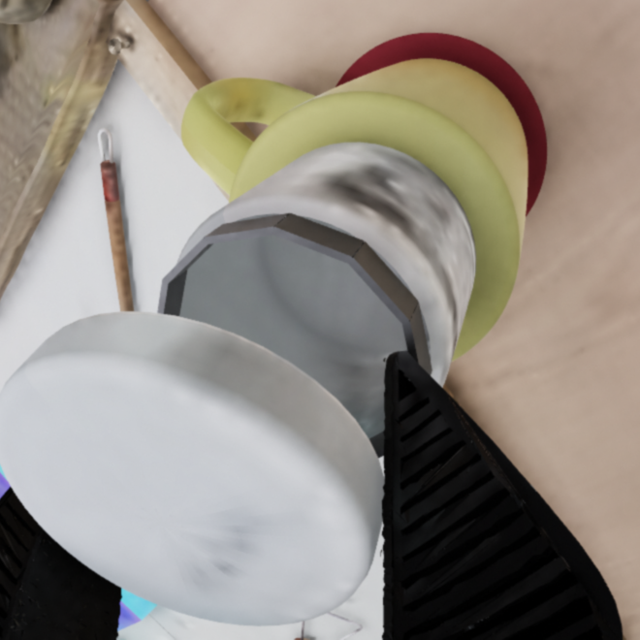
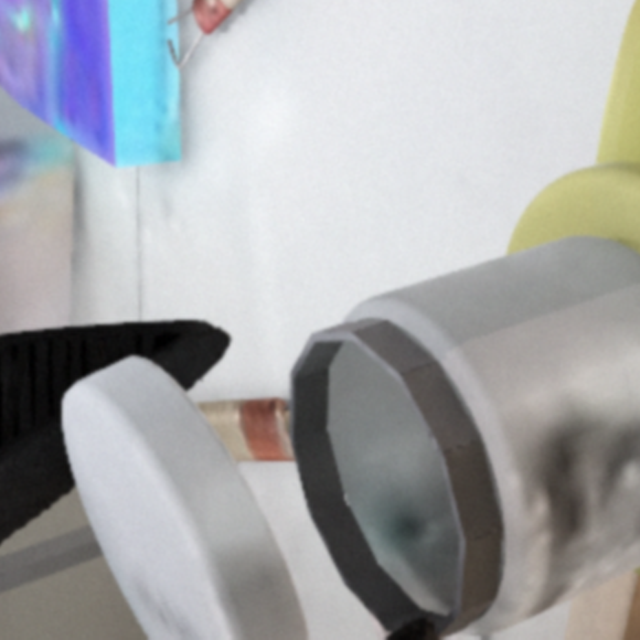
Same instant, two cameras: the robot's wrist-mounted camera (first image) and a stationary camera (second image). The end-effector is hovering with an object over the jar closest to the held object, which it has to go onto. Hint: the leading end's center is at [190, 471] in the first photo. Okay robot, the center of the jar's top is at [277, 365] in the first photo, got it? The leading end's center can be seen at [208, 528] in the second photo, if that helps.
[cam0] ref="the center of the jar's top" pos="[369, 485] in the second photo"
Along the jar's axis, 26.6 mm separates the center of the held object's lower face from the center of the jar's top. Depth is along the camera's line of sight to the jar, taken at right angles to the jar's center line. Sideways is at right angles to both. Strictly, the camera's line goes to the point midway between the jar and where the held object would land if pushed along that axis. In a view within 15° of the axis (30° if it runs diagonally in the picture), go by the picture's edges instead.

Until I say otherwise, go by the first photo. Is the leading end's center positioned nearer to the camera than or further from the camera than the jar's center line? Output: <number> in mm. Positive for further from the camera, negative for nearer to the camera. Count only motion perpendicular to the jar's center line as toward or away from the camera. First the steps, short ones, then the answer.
The first photo: leading end at [190, 471], jar at [277, 365]
The second photo: leading end at [208, 528], jar at [369, 485]
Let g be the gap along the axis, d the offset away from the first photo's camera, and s the offset to the right in the first photo
s ≈ 0.0 mm
In the first photo it looks 21.3 mm out along the axis: 0.65 g + 0.76 d = 21.3
In the second photo it looks 25.9 mm out along the axis: 0.9 g + 0.38 d + 0.22 s = 25.9
Solving: g = 26.5 mm, d = 5.3 mm
Answer: 5.3
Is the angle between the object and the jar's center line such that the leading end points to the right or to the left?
Left
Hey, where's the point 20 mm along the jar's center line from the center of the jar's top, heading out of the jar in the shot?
[225, 429]
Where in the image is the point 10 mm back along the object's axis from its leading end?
[163, 519]
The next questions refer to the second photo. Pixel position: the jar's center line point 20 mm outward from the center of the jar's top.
[261, 527]
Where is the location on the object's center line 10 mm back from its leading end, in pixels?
[152, 559]
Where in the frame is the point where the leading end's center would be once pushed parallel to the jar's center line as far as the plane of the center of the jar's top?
[352, 474]
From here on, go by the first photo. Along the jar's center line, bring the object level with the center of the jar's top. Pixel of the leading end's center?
[263, 382]
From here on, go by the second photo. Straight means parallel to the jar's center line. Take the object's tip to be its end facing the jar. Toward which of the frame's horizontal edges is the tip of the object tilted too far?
Toward the top edge
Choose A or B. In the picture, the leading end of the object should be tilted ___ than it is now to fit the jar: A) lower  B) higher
A
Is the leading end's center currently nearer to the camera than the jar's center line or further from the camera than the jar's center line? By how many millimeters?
Further, 4.6 mm
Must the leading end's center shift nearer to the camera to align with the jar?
Yes
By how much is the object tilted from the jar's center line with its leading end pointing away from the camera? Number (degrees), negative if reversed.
-5
